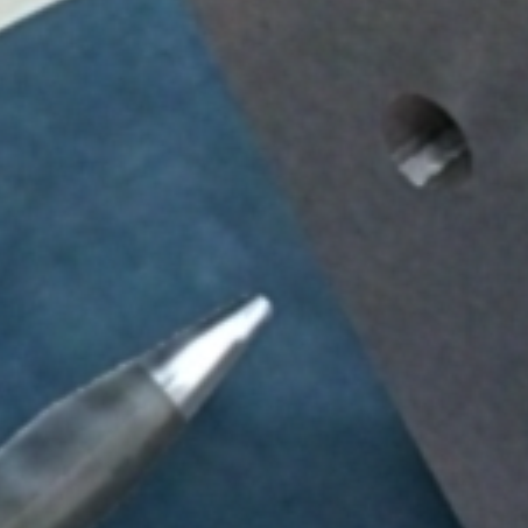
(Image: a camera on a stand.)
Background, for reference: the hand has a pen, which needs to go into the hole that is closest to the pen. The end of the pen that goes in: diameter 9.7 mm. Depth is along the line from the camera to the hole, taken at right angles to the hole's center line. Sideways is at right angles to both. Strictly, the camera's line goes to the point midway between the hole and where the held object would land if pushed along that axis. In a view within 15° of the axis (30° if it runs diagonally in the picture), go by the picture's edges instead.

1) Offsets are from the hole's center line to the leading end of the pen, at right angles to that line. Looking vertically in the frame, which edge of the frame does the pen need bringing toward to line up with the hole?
The top edge

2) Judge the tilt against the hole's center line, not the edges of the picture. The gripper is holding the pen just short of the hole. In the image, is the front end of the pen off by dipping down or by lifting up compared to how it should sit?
up

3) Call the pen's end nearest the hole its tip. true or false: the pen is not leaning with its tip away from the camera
true

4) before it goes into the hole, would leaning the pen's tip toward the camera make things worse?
yes

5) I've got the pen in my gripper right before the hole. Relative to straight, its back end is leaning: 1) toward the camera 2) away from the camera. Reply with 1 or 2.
2

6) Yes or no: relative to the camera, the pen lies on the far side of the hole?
Yes

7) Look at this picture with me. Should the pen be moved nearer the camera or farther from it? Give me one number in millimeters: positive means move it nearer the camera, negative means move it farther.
+8.7 mm
